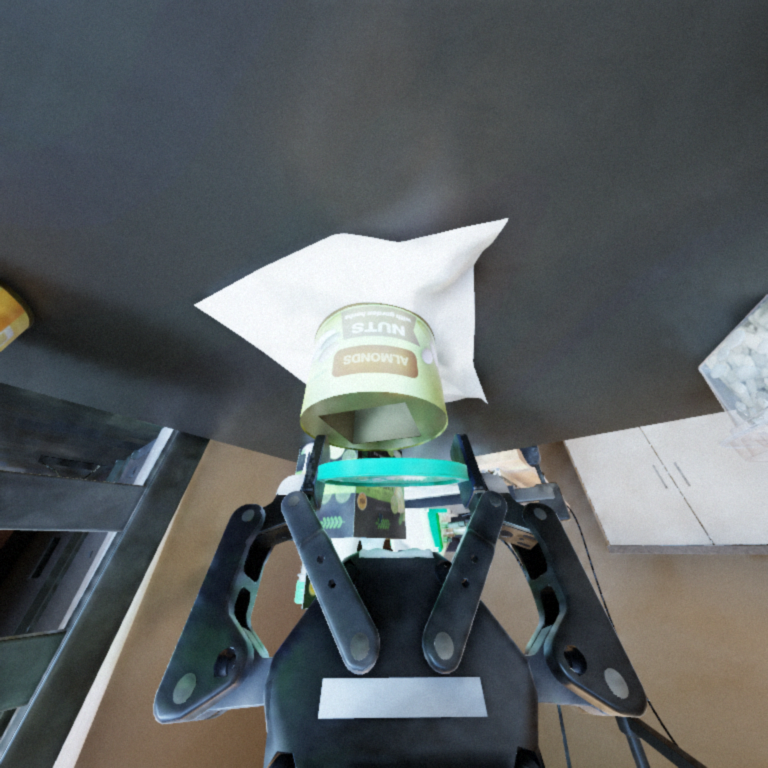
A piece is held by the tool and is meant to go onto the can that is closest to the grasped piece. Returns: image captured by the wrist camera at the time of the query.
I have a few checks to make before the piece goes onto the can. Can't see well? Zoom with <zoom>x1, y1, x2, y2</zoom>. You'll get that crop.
<zoom>240, 240, 560, 560</zoom>
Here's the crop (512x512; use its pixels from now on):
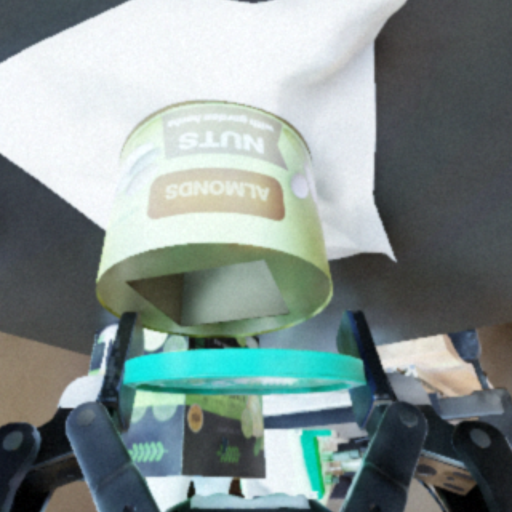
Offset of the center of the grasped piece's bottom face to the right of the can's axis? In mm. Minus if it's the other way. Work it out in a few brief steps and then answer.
Leading end at (242, 367), can at (215, 299)
Gap along the axis ≈ 19.2 mm
Pushed straight on, it lands at (241, 318)
Its miss has a component of 25.4 px to the right
Scale that way ≈ 2.62 px/mm
Offset = 25.4 / 2.62 = 9.7 mm
Answer: 9.7
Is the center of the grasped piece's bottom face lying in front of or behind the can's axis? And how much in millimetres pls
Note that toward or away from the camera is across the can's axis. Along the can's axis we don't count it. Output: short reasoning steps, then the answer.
Leading end at (242, 367), can at (215, 299)
Gap along the axis ≈ 19.2 mm
Pushed straight on, it lands at (241, 318)
Its miss has a component of 19.1 px away from the viewer
Scale that way ≈ 0.99 px/mm
Offset = 19.1 / 0.99 = 19.3 mm
Answer: 19.3 mm behind
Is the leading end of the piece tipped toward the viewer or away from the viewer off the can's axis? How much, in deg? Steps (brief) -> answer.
If it were straight, the piece would be seen about 76° from end-on
It's seen about 83° from end-on
Its back end leans 83 - 76 = 7° away from the viewer, so its leading end points toward the viewer
Answer: 7° toward
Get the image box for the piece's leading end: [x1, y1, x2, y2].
[123, 347, 363, 378]
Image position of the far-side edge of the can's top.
(218, 336)
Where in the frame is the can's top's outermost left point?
(100, 300)
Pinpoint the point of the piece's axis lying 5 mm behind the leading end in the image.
(242, 381)
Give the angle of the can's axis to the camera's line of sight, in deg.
67
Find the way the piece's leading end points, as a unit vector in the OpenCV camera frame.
[0.00, -0.90, 0.44]
